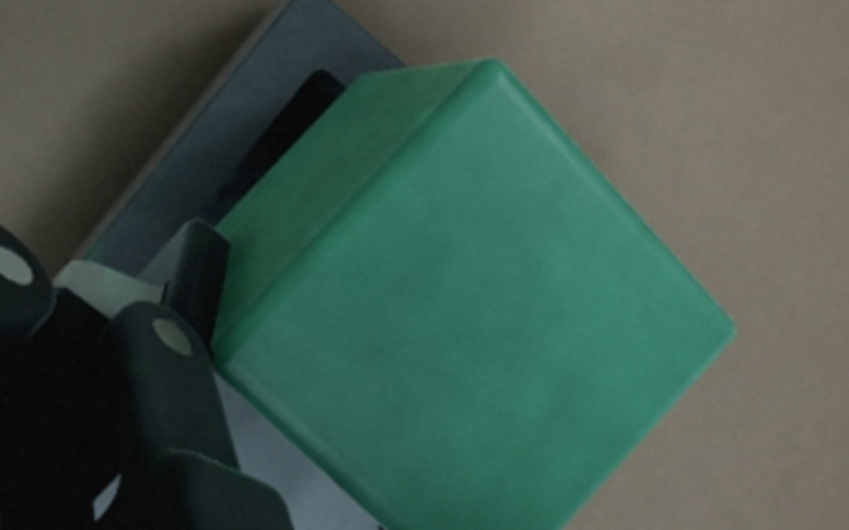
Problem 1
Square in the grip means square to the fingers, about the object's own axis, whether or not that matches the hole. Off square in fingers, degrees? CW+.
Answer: +6°
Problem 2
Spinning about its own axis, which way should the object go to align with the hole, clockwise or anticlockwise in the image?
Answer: It should go anticlockwise.
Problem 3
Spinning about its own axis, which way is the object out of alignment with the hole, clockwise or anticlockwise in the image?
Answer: It's out clockwise.
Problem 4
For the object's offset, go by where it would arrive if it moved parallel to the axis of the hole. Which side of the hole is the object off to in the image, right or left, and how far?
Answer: Right, 1.9 mm
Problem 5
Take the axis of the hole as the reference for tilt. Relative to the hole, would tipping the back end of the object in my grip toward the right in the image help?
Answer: No
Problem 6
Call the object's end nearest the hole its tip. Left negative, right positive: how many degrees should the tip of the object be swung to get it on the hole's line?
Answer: 5°
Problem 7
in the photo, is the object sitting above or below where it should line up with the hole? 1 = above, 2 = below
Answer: 2
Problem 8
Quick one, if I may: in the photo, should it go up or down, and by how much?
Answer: Up, 0.9 mm
